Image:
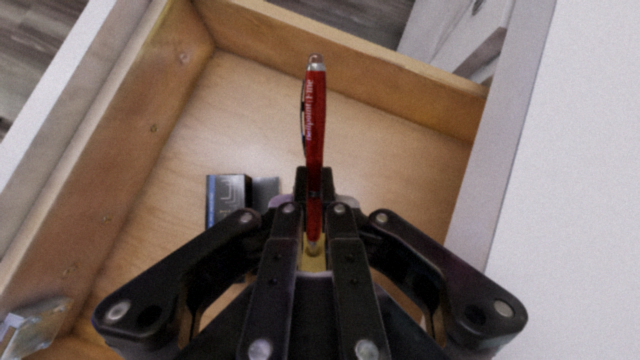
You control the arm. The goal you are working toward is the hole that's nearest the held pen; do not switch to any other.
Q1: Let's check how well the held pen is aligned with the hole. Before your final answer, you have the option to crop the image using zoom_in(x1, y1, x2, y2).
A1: zoom_in(260, 190, 360, 290)
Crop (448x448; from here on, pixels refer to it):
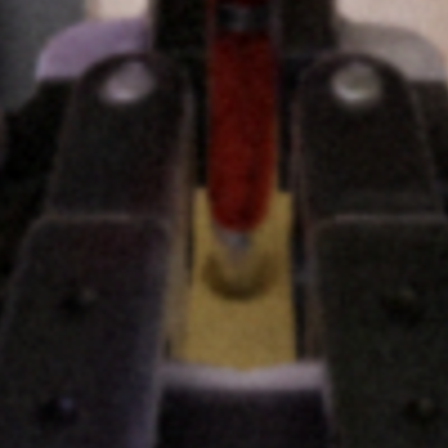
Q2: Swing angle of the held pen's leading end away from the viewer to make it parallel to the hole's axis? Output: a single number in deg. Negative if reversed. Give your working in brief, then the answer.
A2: If it were straight, the held pen would be seen about 45° from end-on
It's seen about 47° from end-on
Its back end leans 47 - 45 = 2° away from the viewer, so its leading end points toward the viewer
Answer: 2
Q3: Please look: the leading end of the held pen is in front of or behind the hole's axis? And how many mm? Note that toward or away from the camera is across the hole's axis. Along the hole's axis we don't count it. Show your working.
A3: Leading end at (238, 281), hole at (239, 272)
Gap along the axis ≈ 1.2 mm
Pushed straight in, it lands at (238, 287)
Its miss has a component of 14.3 px toward the viewer
Scale that way ≈ 4.24 px/mm
Offset = 14.3 / 4.24 = 3.4 mm
Answer: 3.4 mm in front
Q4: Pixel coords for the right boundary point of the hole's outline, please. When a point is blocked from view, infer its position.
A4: (279, 273)
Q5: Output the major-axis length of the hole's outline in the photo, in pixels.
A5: 77
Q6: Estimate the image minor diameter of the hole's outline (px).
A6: 57
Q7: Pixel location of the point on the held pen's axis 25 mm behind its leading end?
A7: (239, 163)
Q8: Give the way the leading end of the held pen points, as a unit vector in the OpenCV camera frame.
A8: [-0.02, 0.90, 0.43]
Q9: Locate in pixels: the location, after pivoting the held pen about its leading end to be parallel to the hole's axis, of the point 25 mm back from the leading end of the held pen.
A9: (241, 165)
